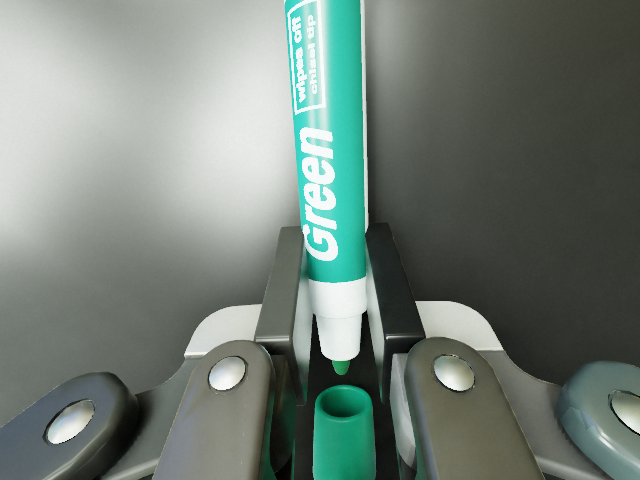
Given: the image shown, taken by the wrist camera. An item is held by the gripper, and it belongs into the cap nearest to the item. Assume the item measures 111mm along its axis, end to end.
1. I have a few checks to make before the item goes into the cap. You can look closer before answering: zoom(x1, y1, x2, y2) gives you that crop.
zoom(240, 240, 470, 470)
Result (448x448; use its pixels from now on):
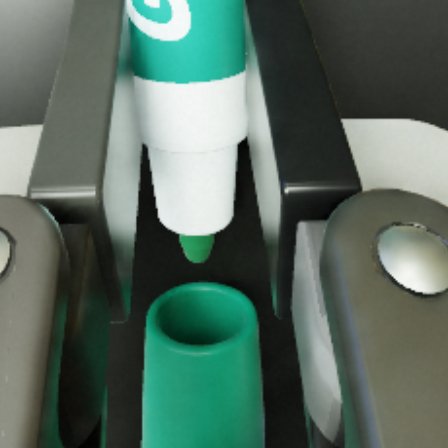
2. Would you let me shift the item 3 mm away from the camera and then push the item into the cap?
No. That move goes the wrong way. Swing the item's rear end 5° away from the camera, pivoting on its leading end. Move the item 3 mm toward the camera. Then guide it straight in.
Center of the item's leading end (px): [197, 257]
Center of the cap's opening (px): [200, 314]
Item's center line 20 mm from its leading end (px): [191, 133]
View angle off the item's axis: 54°
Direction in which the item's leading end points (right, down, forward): [0.06, 0.98, 0.19]
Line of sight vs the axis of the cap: 55°
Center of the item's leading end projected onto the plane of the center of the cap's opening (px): [200, 301]
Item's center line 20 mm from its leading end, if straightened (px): [188, 128]
